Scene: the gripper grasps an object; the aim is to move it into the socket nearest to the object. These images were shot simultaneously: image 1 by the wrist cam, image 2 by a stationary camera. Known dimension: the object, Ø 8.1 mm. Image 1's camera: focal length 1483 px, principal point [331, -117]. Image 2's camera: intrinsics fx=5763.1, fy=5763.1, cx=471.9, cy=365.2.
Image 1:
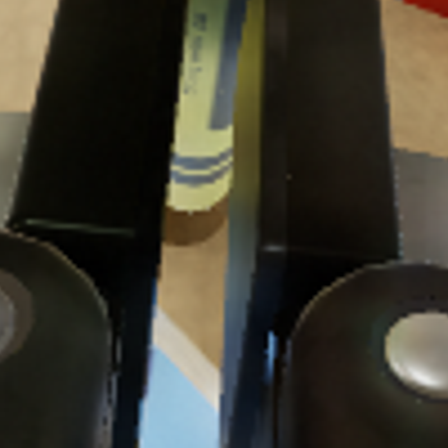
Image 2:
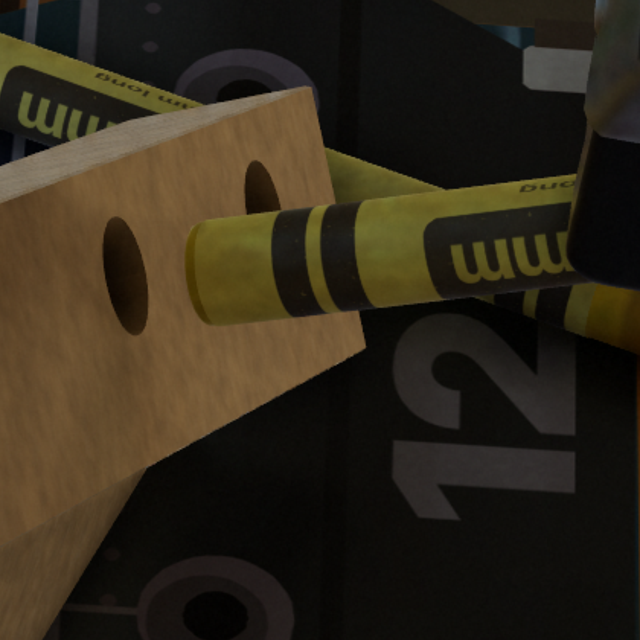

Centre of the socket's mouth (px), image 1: [183, 200]
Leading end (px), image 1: [190, 172]
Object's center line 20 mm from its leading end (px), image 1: [202, 84]
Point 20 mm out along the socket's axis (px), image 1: [179, 122]
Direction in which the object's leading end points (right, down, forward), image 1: [-0.13, 0.53, 0.84]
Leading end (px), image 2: [202, 274]
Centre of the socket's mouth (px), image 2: [125, 276]
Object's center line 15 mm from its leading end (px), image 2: [388, 252]
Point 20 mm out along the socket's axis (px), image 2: [373, 230]
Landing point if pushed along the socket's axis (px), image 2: [128, 288]
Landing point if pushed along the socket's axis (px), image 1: [190, 193]

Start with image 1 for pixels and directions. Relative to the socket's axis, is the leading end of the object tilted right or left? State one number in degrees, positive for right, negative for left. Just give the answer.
-4

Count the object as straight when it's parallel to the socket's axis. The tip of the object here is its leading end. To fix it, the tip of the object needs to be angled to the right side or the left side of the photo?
It needs to be angled to the right side.

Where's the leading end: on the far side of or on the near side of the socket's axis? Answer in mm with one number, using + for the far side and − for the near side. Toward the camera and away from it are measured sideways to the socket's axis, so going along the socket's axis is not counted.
+1

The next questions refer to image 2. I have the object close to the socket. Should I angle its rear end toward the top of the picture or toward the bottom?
Top

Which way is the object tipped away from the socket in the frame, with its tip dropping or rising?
rising

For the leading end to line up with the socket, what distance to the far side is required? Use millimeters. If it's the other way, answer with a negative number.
0
